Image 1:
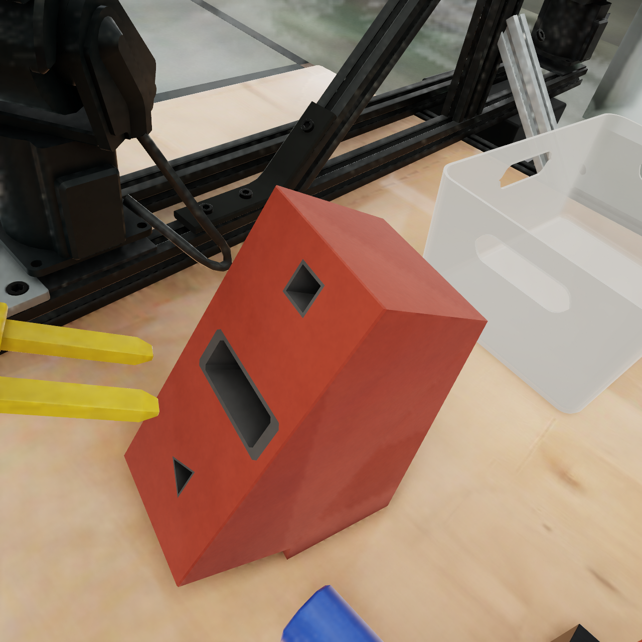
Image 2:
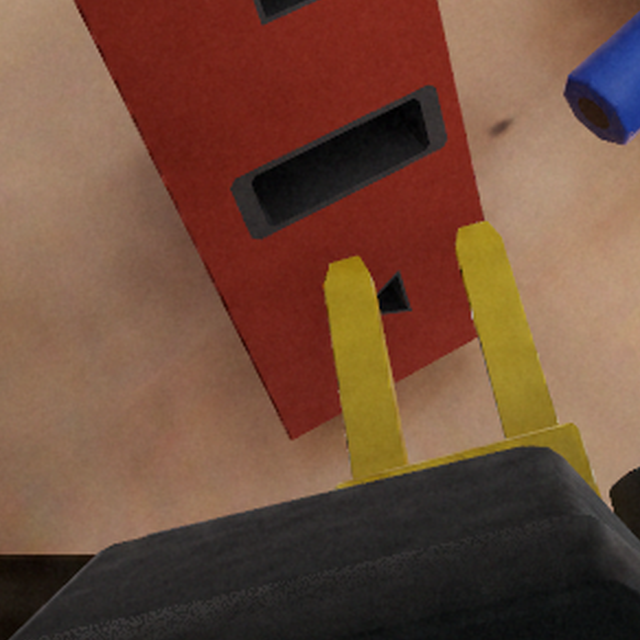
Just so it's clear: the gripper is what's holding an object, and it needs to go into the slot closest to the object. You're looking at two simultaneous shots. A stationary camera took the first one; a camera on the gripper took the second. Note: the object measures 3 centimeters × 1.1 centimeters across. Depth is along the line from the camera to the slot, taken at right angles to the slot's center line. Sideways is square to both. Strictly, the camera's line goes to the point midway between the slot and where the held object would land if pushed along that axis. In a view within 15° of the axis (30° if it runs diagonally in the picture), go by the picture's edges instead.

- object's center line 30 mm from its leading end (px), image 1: [13, 363]
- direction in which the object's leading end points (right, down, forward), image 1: [0.87, 0.15, 0.47]
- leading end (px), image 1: [155, 378]

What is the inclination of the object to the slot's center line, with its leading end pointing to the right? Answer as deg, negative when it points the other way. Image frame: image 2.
+19

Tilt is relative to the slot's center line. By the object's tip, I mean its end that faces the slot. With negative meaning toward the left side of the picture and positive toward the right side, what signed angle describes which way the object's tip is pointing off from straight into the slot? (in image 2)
+19°
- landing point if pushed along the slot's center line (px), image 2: [334, 138]
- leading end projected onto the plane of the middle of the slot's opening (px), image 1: [244, 376]
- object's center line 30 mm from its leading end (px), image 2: [454, 443]

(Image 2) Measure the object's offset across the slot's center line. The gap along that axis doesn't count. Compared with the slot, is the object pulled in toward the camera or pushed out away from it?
Pulled in

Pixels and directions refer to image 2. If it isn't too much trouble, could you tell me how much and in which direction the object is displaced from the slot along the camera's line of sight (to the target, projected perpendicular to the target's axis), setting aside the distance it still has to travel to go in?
5.8 mm toward the camera
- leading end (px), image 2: [408, 243]
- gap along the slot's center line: 2.73 cm
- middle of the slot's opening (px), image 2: [343, 162]

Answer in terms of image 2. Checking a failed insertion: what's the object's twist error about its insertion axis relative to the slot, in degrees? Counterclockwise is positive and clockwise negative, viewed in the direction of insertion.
3°
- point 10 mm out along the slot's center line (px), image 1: [205, 393]

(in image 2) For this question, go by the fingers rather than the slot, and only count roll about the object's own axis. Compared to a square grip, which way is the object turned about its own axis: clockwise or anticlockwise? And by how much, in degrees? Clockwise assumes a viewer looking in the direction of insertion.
anticlockwise, 1°

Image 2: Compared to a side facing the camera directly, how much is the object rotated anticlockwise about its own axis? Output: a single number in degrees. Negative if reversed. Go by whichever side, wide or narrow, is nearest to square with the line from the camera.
+4
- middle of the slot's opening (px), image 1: [235, 391]

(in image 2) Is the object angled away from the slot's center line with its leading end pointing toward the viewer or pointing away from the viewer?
toward

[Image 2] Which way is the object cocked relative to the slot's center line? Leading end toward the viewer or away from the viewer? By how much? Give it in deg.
toward, 4°
